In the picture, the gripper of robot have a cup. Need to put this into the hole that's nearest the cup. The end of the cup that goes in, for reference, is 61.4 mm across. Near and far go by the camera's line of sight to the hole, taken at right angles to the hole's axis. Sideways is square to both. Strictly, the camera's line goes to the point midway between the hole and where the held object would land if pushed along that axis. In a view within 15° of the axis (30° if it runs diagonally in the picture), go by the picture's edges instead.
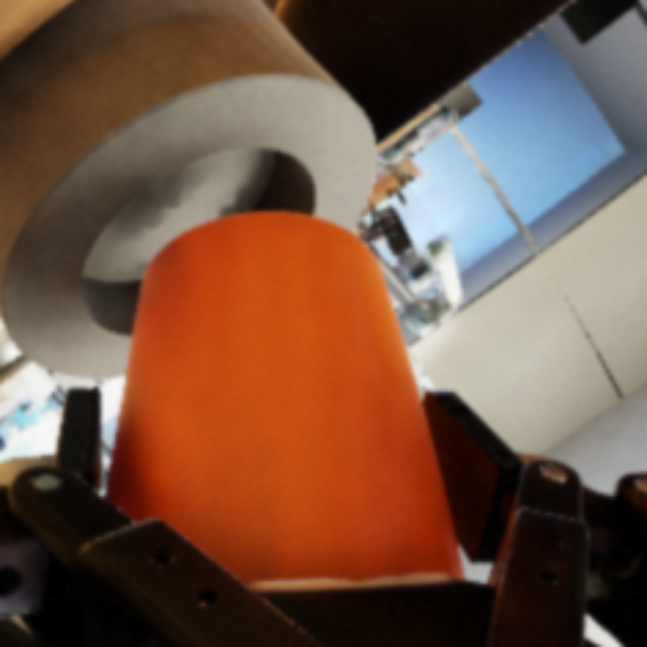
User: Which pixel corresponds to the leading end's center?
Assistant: (261, 275)

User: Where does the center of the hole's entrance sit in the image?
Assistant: (203, 251)

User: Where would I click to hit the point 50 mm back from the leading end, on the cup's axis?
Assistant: (272, 478)

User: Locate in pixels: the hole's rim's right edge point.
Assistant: (313, 179)

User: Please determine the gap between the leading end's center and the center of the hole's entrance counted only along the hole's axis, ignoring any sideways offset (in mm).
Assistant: 14.4 mm

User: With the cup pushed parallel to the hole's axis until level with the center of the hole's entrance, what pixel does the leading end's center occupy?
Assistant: (232, 233)

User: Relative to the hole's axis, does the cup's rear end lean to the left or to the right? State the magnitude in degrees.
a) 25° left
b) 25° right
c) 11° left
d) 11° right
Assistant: a

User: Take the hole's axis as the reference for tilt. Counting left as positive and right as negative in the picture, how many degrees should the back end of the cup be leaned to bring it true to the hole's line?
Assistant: -25°
